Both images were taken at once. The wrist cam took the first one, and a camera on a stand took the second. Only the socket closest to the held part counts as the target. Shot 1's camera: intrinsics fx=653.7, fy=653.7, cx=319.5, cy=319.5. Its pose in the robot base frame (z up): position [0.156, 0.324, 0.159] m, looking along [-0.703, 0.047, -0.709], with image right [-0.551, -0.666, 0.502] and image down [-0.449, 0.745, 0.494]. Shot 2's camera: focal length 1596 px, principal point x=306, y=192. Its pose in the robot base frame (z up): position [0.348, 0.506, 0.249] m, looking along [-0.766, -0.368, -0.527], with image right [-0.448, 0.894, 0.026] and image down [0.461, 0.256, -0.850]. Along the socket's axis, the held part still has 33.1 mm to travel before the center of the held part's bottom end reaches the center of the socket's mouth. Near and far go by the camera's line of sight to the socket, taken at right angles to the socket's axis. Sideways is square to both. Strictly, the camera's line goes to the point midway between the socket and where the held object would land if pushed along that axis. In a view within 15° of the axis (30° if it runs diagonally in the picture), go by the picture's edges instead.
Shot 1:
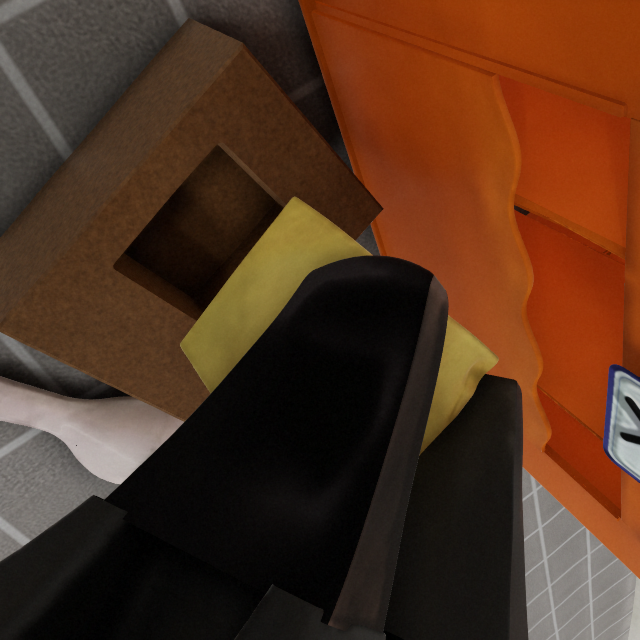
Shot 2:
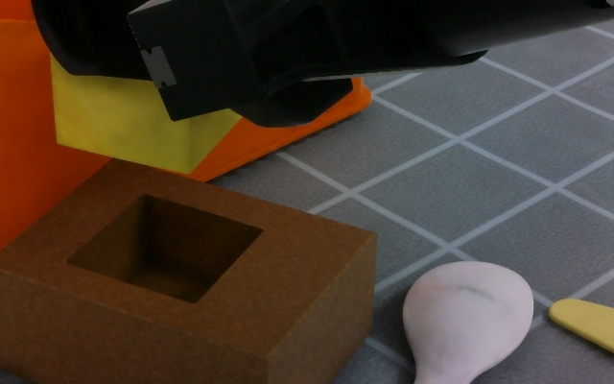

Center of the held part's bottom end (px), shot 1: x=294, y=309
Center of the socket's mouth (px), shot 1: x=221, y=247
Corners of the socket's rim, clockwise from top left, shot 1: x=220, y=139, x=315, y=232, x=221, y=338, x=110, y=266
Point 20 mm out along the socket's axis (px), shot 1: x=258, y=287
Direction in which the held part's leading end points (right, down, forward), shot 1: [-0.50, -0.48, 0.72]
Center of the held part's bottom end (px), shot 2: x=156, y=125
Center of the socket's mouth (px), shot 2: x=167, y=245
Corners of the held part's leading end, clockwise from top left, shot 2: x=55, y=145, x=126, y=80, x=253, y=107, x=189, y=176
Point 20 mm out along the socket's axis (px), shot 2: x=165, y=175
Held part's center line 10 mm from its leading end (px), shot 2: x=154, y=88
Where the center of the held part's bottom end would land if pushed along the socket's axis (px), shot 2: x=159, y=243
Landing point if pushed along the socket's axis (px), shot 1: x=226, y=240
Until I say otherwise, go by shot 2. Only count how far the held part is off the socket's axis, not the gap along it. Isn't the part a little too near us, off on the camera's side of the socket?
No
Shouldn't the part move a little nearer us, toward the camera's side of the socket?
Yes
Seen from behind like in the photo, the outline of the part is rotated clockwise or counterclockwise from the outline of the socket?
counterclockwise
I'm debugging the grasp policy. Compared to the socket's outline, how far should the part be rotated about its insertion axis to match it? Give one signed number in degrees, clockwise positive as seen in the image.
4°
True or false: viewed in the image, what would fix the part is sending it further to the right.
True
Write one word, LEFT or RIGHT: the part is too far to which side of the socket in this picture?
LEFT
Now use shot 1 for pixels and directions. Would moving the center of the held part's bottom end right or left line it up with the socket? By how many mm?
Left, 2.1 mm
